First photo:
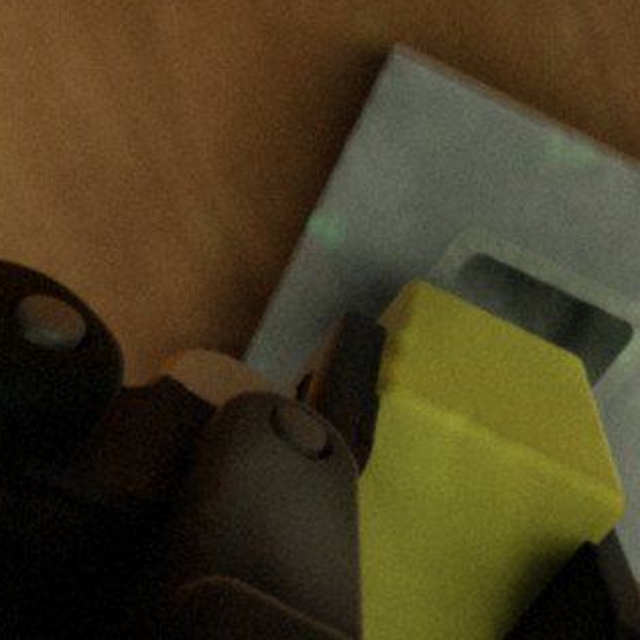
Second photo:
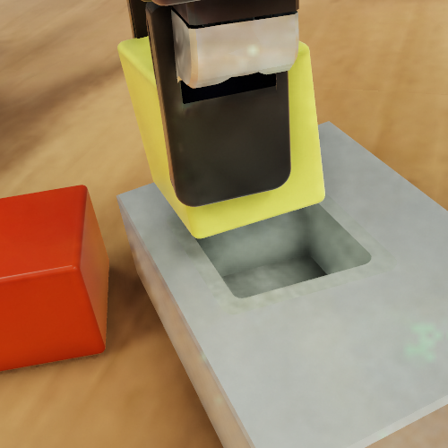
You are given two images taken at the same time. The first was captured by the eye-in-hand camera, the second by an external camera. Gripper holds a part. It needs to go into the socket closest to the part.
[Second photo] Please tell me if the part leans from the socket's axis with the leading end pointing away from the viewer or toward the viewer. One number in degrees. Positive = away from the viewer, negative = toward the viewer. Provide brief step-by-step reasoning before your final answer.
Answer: If it were straight, the part would be seen about 54° from end-on
It's seen about 57° from end-on
Its back end leans 57 - 54 = 3° away from the viewer, so its leading end points toward the viewer
=> -3
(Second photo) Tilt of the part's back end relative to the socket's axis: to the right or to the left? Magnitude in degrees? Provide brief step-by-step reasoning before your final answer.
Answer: Leading end at (234, 191)
10 mm back along its center line: (226, 152)
If it were straight, that would be at (228, 152)
The difference has a component of 1.8 px to the left
At about 4.74 px/mm, that's 1.8 / 4.74 = 0.4 mm
Its back end leans asin(0.4 / 10) = 2° that way, so its leading end points to the right
=> 2° left
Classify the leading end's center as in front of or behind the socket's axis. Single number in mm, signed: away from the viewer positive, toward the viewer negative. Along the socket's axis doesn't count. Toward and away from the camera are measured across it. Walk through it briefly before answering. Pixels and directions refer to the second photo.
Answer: The second photo: leading end at (234, 191), socket at (273, 238)
The first photo: leading end at (441, 389), socket at (500, 361)
Let g be the gap along the axis, d the offset away from the second photo's camera, and s the offset to the right in the second photo
s ≈ -7.1 mm
In the second photo it looks 11.2 mm out along the axis: 0.76 g + 0.65 d + 0.02 s = 11.2
In the first photo it looks 2.2 mm out along the axis: 0.43 g - 0.78 d - 0.45 s = 2.2
Solving: g = 9.4 mm, d = 6.5 mm
=> +6.5
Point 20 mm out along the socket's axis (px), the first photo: (514, 425)
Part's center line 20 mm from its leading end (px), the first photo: (434, 465)
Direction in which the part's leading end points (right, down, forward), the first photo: [0.04, -0.17, 0.99]
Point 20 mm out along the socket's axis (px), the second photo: (264, 162)
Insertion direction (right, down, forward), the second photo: [0.13, 0.83, 0.55]
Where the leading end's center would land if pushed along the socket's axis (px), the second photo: (239, 224)
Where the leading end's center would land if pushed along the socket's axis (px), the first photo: (440, 361)
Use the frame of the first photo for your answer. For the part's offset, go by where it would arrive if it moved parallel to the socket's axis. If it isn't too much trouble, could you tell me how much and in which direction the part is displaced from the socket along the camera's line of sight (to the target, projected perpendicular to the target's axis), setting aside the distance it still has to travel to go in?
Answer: 1.2 mm toward the camera
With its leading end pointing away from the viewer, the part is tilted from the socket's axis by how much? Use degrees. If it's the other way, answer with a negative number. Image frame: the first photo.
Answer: +1
